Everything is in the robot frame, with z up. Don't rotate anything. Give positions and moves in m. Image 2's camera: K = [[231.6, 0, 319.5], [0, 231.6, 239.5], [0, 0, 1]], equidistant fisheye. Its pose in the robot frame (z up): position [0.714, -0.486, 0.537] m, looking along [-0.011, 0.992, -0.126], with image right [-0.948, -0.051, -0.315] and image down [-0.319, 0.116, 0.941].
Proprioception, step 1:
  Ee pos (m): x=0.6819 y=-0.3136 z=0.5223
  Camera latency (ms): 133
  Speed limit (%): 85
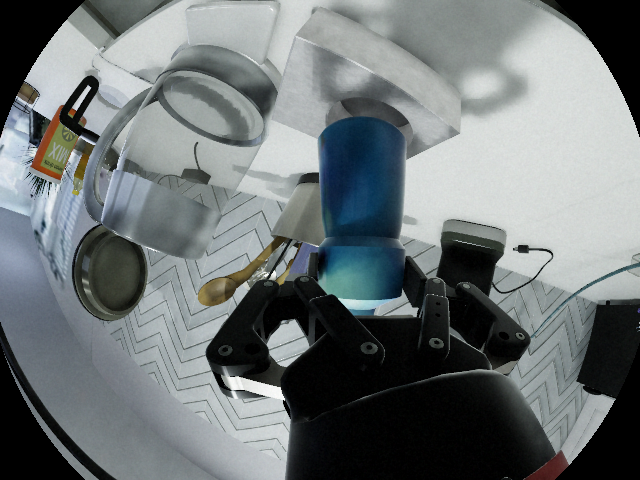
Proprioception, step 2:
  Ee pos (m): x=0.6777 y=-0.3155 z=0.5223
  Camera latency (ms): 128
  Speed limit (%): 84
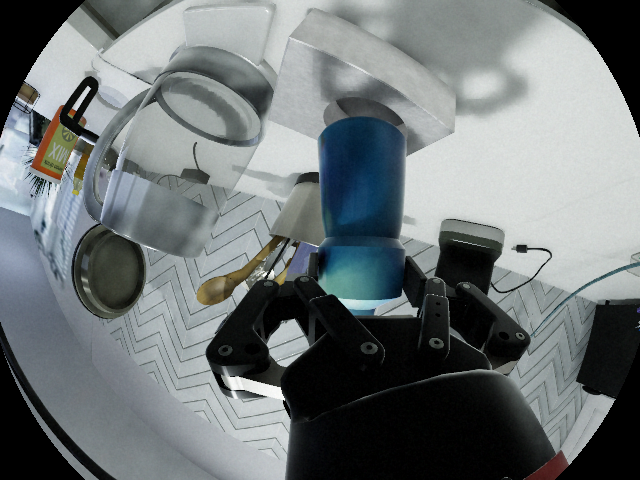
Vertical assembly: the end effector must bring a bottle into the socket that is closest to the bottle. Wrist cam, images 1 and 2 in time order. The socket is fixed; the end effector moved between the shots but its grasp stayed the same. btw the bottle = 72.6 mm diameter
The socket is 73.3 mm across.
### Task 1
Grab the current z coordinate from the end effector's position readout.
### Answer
0.5223 m
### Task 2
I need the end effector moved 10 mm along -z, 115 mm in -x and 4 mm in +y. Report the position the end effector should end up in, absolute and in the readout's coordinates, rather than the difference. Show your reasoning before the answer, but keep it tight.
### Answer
Now at x=0.6777 y=-0.3155 z=0.5223
Move by x=-0.1150 y=0.0040 z=-0.0100
x: 0.6777 - 0.1150 = 0.5627
y: -0.3155 + 0.0040 = -0.3115
z: 0.5223 - 0.0100 = 0.5123
Answer: x=0.5627 y=-0.3115 z=0.5123
